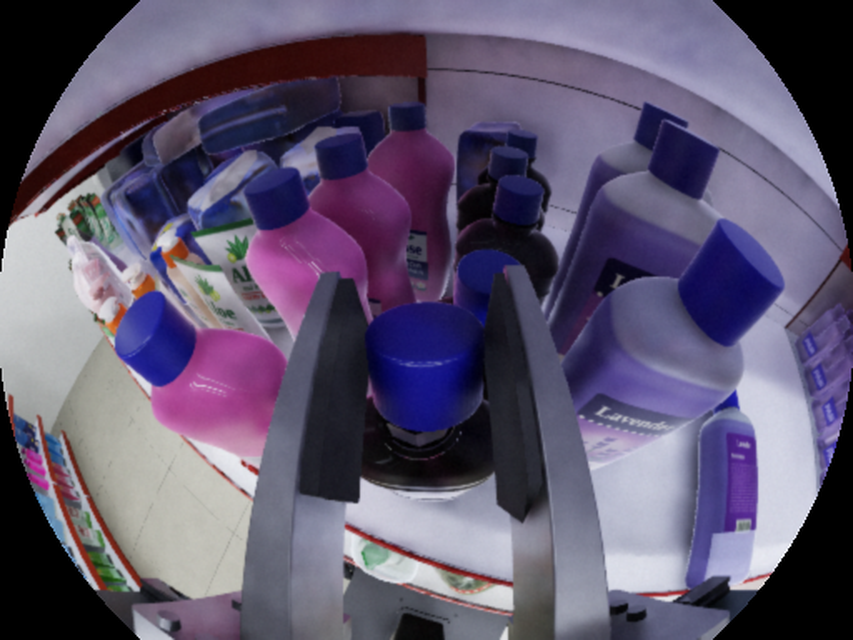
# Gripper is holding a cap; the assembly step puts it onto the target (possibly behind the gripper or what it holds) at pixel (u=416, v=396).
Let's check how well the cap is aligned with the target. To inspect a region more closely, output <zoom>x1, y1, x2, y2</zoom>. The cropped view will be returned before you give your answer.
<zoom>290, 280, 510, 500</zoom>
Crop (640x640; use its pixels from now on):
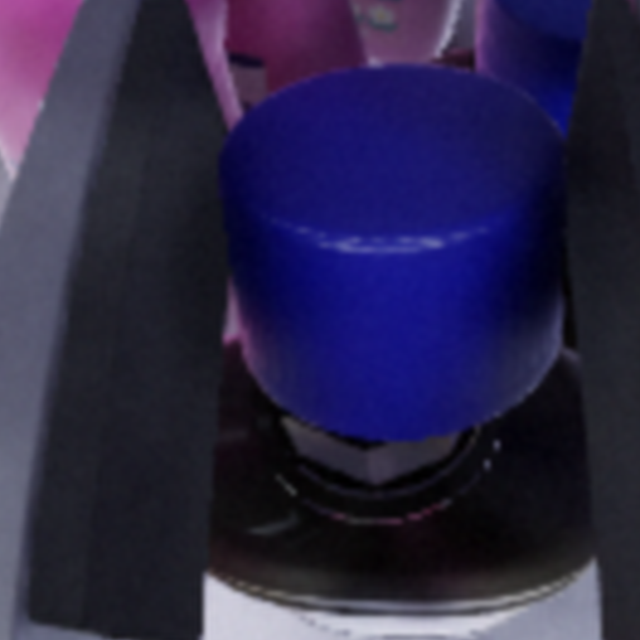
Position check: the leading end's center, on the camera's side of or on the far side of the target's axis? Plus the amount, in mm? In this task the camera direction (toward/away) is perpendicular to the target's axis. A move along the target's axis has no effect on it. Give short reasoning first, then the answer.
Leading end at [400, 318], target at [368, 337]
Gap along the axis ≈ 8.9 mm
Pushed straight on, it lands at [403, 355]
Its miss has a component of 21.3 px towards the camera
Scale that way ≈ 9.29 px/mm
Offset = 21.3 / 9.29 = 2.3 mm
Answer: 2.3 mm to the camera's side
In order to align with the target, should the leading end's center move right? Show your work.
Leading end at [400, 318], target at [368, 337]
Gap along the axis ≈ 8.9 mm
Pushed straight on, it lands at [403, 355]
Its miss has a component of 32.0 px right
Scale that way ≈ 10.16 px/mm
Offset = 32.0 / 10.16 = 3.1 mm
Answer: no
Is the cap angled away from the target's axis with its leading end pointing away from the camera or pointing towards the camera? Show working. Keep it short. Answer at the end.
Leading end at [400, 318]
10 mm back along its center line: [396, 229]
If it were straight, that would be at [397, 266]
The difference has a component of 42.2 px away from the camera
At about 10.87 px/mm, that's 42.2 / 10.87 = 3.9 mm
Its rear end leans asin(3.9 / 10) = 23° that way, so its leading end points towards the camera
Answer: towards
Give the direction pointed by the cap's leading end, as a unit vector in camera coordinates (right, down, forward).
[0.04, 0.87, 0.49]
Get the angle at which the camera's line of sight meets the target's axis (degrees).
23
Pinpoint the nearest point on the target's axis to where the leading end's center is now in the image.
[363, 299]
